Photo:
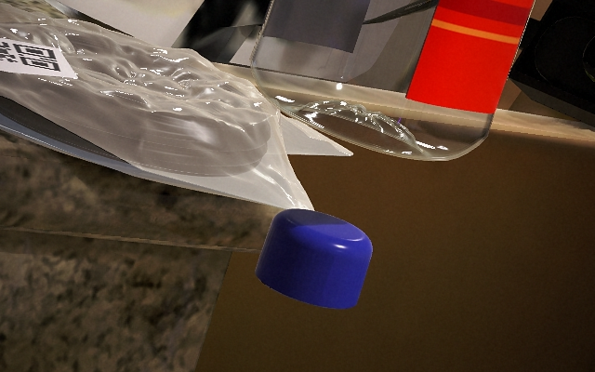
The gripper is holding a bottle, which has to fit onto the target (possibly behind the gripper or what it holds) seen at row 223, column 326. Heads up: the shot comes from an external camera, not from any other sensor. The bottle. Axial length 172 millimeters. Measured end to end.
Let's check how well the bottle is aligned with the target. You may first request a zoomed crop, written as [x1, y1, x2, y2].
[170, 0, 540, 370]
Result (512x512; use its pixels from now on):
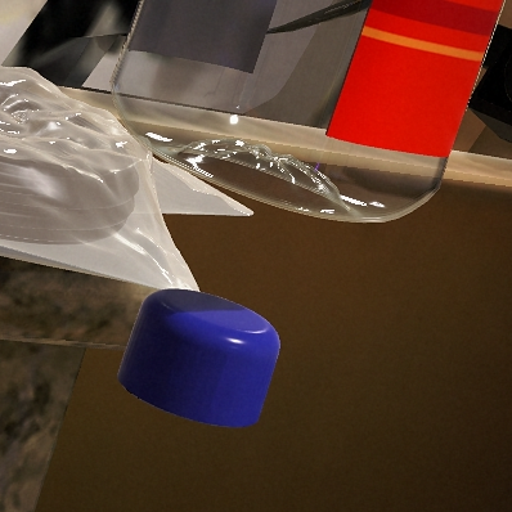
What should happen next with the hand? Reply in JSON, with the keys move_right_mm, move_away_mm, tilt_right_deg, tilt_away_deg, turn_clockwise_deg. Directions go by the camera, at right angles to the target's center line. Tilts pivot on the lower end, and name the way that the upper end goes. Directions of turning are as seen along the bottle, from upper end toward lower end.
{"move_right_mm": -0.4, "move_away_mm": -0.7, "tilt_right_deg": -1, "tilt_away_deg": -5, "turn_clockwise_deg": 0}
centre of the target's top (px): (216, 309)
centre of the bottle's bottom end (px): (258, 184)
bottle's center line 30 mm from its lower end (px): (305, 47)
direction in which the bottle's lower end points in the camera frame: [-0.32, 0.93, 0.17]
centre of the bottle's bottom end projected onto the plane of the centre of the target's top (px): (218, 309)
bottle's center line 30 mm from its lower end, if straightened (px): (303, 48)
